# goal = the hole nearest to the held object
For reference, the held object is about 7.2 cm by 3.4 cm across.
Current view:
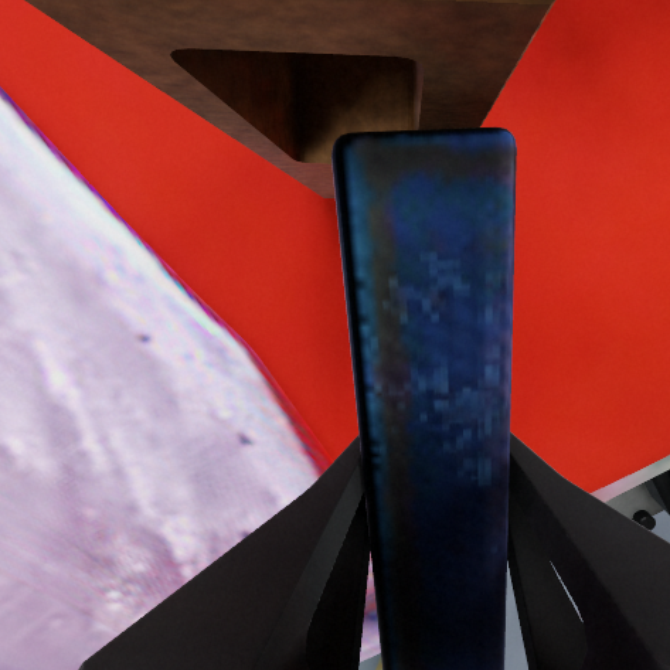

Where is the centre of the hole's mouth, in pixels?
(337, 130)

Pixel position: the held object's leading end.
(419, 161)

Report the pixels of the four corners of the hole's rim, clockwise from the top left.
(157, 47), (425, 57), (414, 165), (297, 162)

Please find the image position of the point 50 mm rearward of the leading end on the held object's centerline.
(427, 349)

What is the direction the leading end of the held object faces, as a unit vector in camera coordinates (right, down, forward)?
[-0.04, -0.95, -0.30]

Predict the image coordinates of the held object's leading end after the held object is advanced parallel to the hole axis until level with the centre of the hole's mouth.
(419, 142)

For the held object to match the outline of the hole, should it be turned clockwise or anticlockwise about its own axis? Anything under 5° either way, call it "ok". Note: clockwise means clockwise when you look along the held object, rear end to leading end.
ok

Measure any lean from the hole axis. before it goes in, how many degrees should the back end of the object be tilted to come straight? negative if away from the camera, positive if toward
+1.8°

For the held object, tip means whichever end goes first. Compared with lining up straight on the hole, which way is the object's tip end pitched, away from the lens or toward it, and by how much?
Toward the lens, 1.8°

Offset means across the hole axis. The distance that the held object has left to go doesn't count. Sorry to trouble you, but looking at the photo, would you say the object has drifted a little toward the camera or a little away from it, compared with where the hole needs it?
away

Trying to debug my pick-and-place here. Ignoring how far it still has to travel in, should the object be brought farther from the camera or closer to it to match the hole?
Closer

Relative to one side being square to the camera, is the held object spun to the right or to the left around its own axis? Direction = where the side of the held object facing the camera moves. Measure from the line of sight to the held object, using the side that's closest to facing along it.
Right

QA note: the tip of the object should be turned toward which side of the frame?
Right

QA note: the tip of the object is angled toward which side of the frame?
Left
